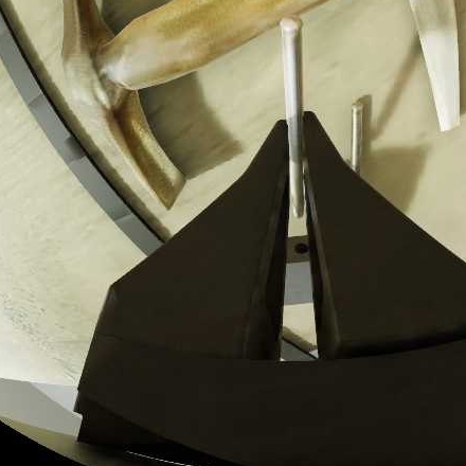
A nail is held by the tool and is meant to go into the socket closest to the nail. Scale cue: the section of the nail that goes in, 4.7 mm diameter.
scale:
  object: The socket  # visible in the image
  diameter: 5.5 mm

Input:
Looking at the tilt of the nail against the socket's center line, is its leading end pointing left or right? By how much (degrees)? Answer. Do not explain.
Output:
0.4° right
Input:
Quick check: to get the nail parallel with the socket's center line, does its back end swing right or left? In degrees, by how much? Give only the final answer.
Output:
0.4° right
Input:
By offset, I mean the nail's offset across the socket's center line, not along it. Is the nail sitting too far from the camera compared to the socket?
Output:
Yes
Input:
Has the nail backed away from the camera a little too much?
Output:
Yes
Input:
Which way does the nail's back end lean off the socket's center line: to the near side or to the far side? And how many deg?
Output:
14.9° to the near side
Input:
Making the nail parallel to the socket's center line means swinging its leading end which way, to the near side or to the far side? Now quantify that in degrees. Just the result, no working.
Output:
14.9° to the near side
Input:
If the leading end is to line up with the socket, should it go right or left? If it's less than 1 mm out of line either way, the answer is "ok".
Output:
ok
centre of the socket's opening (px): (301, 248)
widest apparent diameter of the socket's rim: 14 px
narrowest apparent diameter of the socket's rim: 10 px
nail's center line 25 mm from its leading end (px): (297, 184)
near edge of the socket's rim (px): (301, 253)
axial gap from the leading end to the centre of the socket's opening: 11 mm
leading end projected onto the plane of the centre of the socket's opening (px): (299, 230)
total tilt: 14.9°
